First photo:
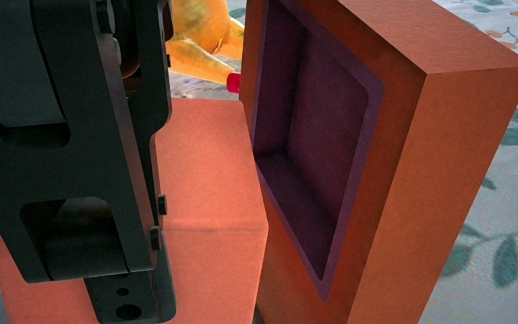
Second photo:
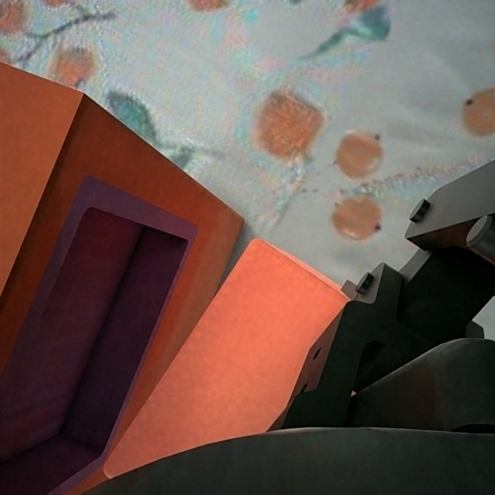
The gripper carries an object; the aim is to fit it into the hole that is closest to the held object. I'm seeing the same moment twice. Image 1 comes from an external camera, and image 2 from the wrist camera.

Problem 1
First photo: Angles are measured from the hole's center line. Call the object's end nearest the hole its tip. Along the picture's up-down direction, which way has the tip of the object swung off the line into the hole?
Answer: Downward
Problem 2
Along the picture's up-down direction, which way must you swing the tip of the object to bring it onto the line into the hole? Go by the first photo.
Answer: Upward
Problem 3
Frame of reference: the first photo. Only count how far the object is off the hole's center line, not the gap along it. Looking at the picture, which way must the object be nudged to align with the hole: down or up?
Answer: Up
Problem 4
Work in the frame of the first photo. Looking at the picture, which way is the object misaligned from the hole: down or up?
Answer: Down
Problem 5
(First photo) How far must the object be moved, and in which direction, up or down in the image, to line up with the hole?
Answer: 32.1 mm up
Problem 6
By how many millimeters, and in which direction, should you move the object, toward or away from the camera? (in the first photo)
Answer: 13.3 mm toward the camera
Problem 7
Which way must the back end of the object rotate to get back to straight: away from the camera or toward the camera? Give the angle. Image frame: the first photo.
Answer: Toward the camera, 8°
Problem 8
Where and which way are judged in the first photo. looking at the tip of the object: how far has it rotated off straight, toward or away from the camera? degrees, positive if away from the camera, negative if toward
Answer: -8°
